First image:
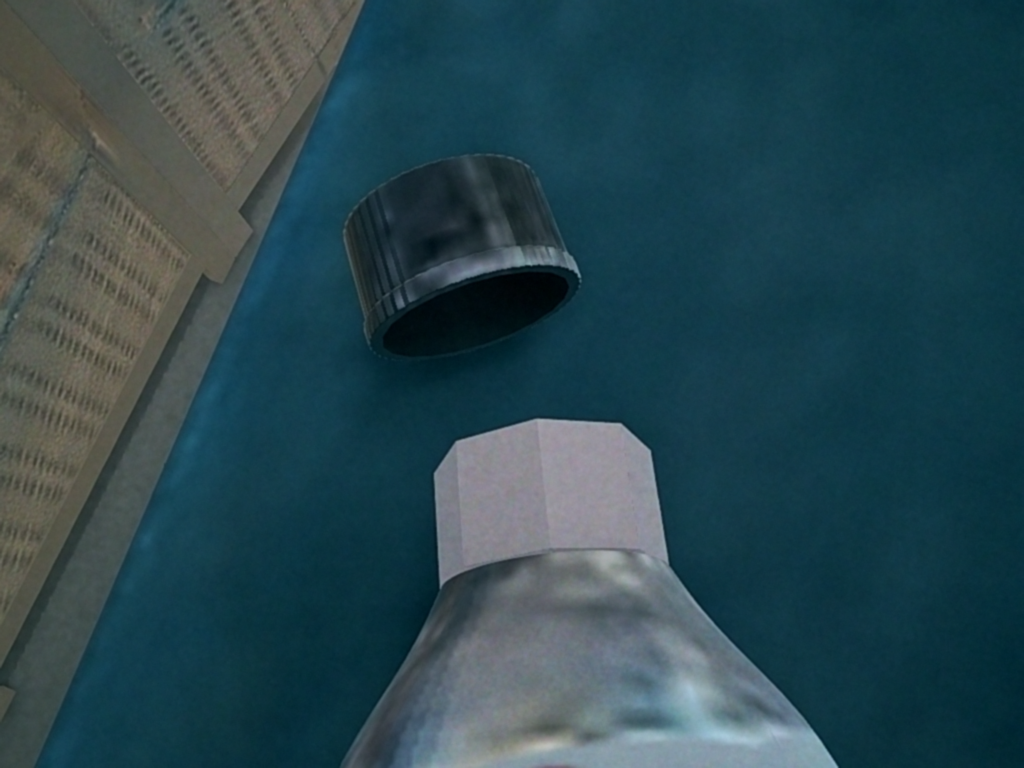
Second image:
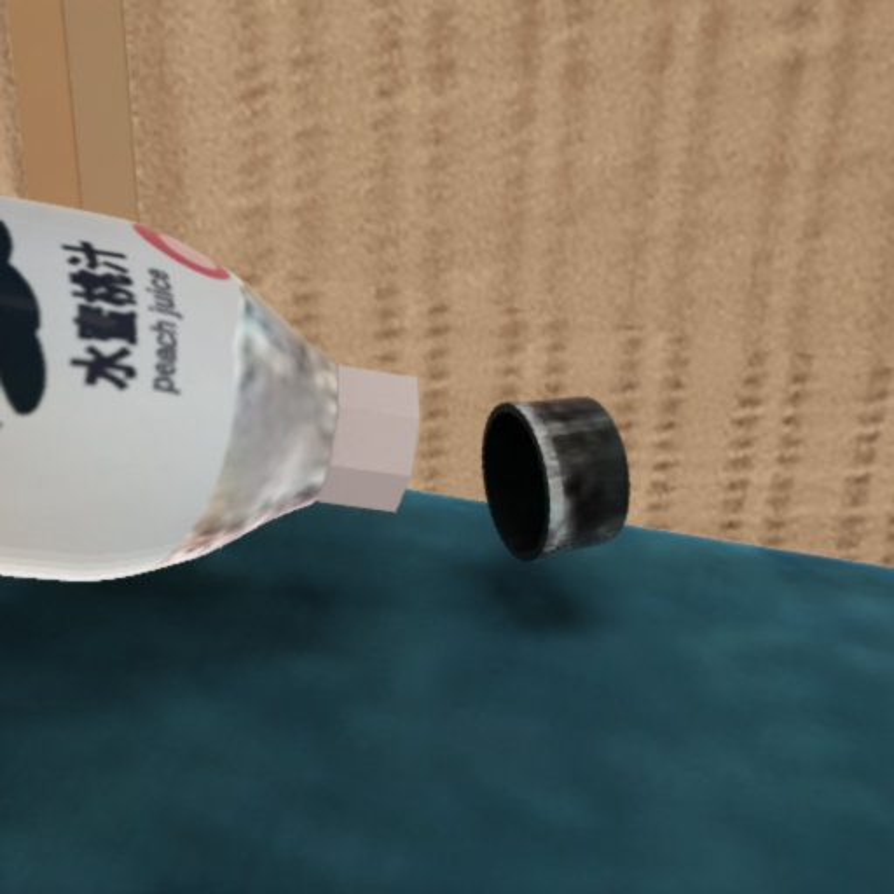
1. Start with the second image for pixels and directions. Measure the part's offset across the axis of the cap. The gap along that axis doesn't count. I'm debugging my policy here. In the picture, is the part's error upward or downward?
Upward
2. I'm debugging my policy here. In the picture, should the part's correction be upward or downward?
Downward
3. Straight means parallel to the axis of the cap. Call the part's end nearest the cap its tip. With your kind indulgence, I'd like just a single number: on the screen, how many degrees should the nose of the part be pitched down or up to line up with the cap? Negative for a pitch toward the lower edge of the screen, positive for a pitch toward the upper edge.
+16°
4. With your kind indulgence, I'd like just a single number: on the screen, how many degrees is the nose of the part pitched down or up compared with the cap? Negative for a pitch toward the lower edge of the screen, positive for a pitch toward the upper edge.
-16°
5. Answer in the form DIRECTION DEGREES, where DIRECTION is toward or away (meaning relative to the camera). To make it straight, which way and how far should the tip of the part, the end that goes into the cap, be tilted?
away 5
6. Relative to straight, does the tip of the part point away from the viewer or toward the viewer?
toward
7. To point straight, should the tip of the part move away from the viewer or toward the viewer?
away
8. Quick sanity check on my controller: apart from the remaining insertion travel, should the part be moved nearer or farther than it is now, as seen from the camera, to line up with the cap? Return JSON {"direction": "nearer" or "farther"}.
{"direction": "farther"}
